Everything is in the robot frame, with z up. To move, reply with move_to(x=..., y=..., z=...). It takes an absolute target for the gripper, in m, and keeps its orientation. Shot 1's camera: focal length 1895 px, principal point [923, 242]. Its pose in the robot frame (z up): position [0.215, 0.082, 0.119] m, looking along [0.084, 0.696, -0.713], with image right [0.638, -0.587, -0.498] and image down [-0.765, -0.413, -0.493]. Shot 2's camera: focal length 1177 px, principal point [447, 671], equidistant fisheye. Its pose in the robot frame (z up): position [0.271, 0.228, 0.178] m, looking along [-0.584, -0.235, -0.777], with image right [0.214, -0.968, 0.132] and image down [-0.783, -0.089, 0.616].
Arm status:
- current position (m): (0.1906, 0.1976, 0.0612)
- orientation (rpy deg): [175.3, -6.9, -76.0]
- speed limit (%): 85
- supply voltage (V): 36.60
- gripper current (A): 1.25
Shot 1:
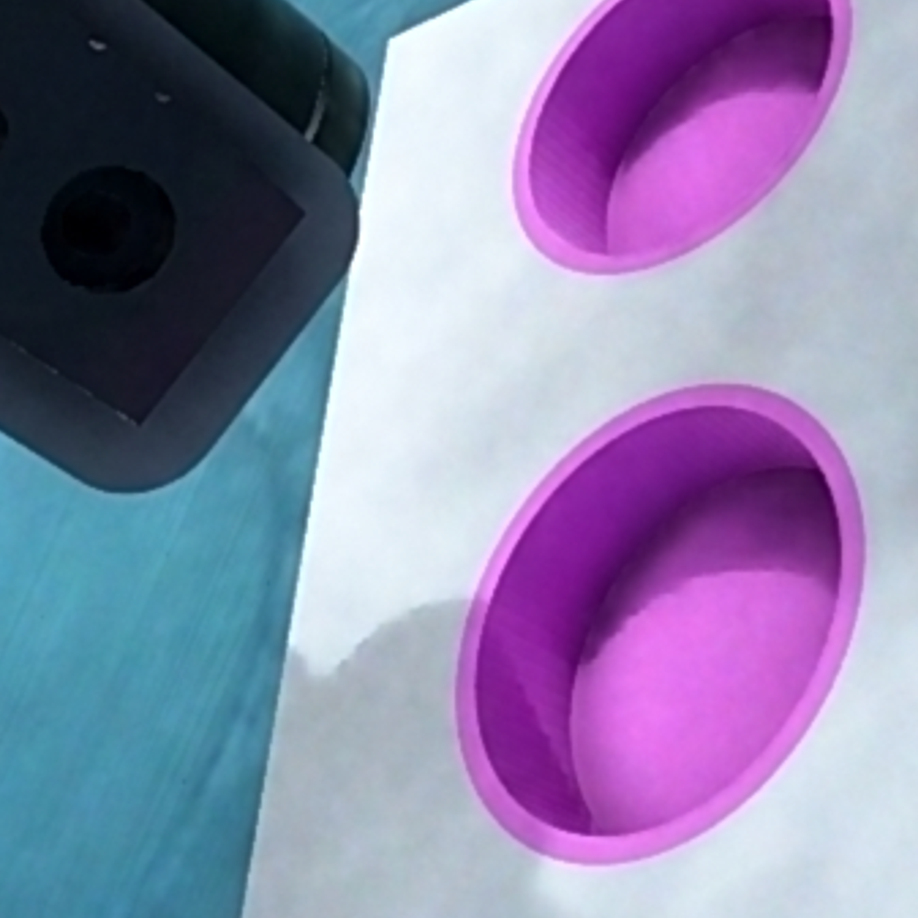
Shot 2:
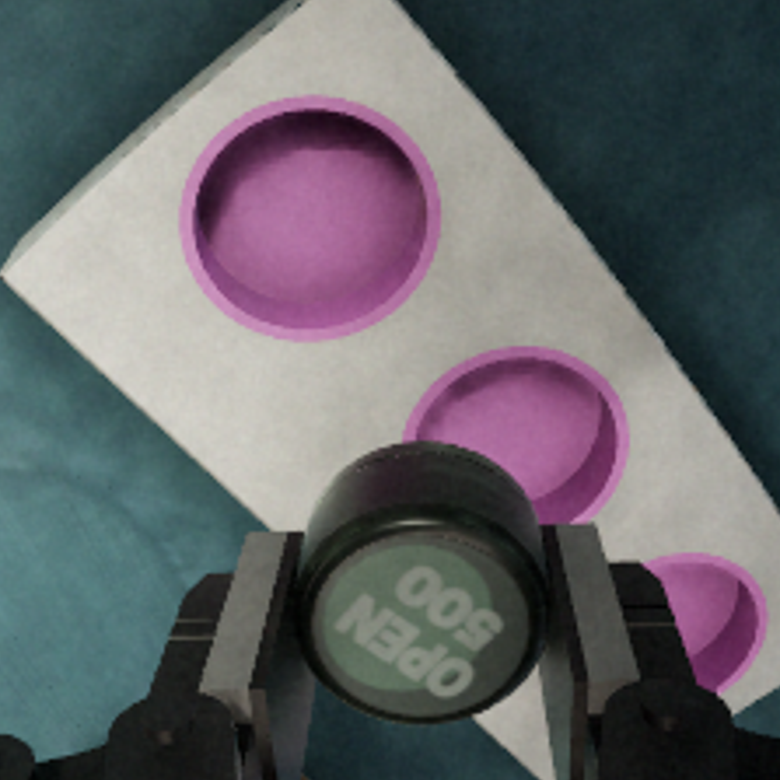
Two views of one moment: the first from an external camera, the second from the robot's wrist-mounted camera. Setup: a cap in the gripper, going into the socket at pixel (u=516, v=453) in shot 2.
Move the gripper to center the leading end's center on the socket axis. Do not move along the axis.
move_to(x=0.1882, y=0.1781, z=0.0612)

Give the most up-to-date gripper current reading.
1.25 A
